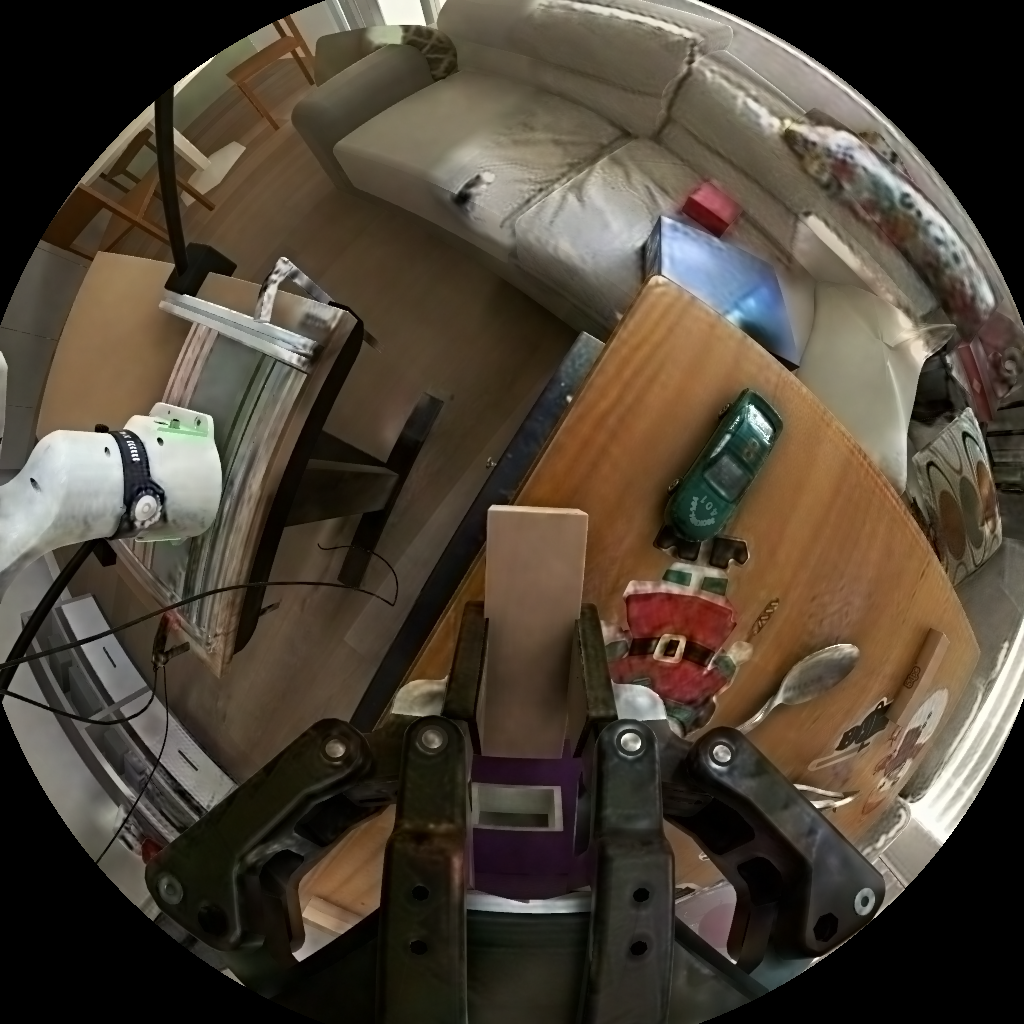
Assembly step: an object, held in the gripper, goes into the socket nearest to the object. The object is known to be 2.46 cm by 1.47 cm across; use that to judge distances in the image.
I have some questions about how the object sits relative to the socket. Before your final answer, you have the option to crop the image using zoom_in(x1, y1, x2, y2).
zoom_in(270, 460, 720, 910)
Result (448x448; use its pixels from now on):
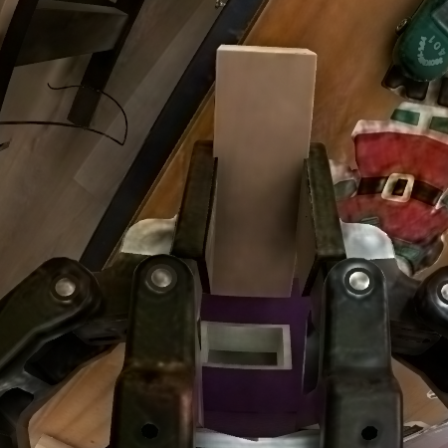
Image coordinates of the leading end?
(250, 282)
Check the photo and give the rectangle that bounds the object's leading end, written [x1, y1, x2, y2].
[209, 267, 290, 297]
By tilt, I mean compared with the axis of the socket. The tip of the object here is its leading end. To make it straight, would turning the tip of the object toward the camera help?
No
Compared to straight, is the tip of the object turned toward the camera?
Yes
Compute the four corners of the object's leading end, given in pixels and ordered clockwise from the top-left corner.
(213, 267), (286, 269), (290, 297), (209, 294)
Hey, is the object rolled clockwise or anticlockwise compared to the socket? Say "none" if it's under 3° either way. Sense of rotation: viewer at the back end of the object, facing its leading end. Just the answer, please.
none
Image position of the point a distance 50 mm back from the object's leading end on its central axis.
(260, 140)
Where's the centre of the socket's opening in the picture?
(244, 345)
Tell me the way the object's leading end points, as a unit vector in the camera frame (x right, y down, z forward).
[-0.05, 0.99, 0.10]
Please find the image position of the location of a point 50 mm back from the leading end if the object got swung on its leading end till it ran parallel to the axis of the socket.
(259, 156)
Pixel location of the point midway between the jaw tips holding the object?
(258, 163)
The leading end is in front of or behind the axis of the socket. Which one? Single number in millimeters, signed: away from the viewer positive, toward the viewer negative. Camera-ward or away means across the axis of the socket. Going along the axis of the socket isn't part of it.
15
